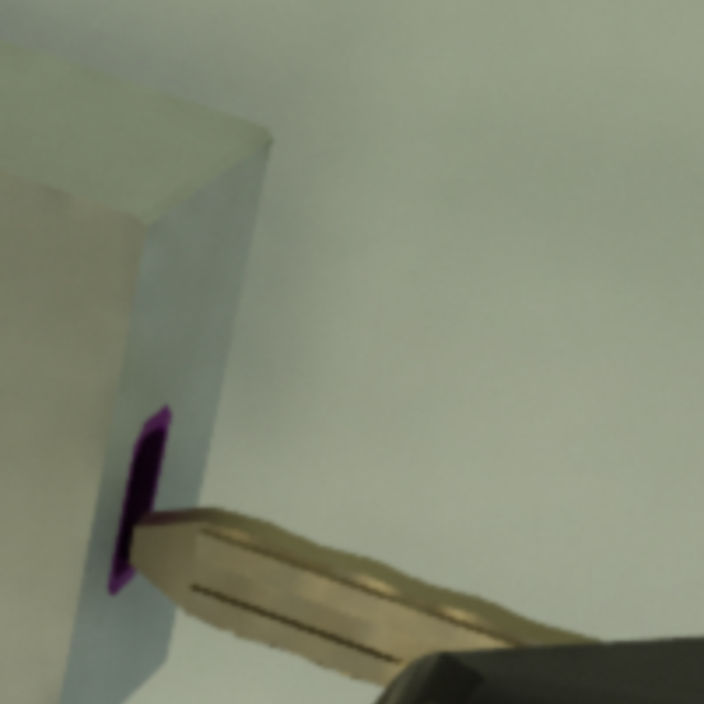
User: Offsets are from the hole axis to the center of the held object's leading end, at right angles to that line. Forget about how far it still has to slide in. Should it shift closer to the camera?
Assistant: No
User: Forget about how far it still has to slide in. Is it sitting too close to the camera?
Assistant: Yes
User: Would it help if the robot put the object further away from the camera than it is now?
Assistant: Yes
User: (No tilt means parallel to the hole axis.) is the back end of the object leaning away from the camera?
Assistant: yes
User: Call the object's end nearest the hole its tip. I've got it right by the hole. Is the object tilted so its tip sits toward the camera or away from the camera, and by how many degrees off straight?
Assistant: Tip toward the camera, 4°
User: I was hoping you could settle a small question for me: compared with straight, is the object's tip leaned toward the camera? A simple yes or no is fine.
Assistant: Yes
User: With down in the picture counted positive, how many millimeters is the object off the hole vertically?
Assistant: 2.1 mm
